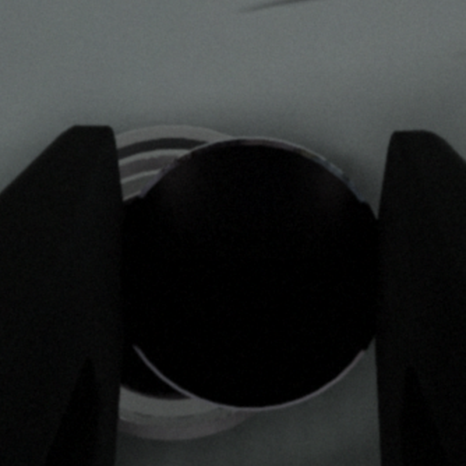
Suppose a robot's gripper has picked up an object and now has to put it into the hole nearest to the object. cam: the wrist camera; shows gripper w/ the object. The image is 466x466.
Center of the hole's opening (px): [174, 299]
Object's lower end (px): [250, 267]
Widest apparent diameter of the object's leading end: 266 px
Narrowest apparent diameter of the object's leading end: 260 px
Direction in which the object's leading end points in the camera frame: [0.03, -0.08, 1.00]
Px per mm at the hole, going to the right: 11.4
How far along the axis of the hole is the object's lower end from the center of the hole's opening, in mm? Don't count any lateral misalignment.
Can't tell exactly from nearly end-on: probably 4 to 15 mm. A side view would help.
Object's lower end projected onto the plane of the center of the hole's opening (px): [236, 238]
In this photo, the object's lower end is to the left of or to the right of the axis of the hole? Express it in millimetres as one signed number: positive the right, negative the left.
5.5
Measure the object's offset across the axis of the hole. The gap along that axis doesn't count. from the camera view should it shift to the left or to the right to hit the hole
to the left
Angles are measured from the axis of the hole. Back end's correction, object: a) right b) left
a
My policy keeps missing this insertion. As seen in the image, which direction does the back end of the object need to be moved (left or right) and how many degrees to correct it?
Right, 6.1 degrees
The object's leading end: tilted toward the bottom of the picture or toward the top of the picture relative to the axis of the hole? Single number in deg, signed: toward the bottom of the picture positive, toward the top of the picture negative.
0.1
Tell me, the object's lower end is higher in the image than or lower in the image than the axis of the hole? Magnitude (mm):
5.4 mm higher
